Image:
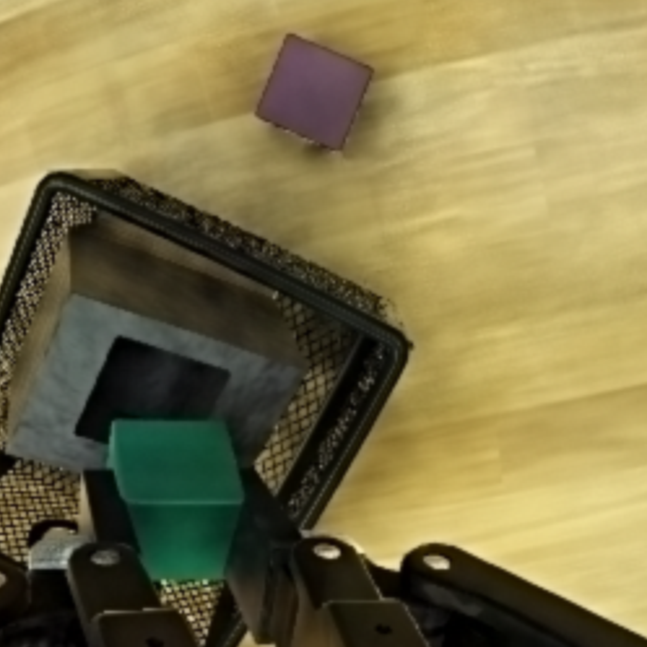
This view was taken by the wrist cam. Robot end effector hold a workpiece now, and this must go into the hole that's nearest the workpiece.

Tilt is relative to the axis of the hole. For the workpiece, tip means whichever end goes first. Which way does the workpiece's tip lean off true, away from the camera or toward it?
Toward
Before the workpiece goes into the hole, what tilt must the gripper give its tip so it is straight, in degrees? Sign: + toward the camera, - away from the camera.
-6°
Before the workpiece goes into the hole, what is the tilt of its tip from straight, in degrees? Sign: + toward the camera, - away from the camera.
+6°
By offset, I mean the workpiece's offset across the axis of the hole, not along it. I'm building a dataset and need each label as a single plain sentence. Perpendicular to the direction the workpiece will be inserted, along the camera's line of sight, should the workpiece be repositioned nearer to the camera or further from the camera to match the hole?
It should be repositioned nearer to the camera.
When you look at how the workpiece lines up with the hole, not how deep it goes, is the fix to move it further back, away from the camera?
No
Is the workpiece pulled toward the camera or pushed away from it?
pushed
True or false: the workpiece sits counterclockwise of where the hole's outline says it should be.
True.
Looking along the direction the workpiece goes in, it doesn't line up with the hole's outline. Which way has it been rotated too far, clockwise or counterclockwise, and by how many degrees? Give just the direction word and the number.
counterclockwise 17
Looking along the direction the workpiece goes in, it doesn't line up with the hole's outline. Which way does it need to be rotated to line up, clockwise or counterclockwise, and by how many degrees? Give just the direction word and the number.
clockwise 17
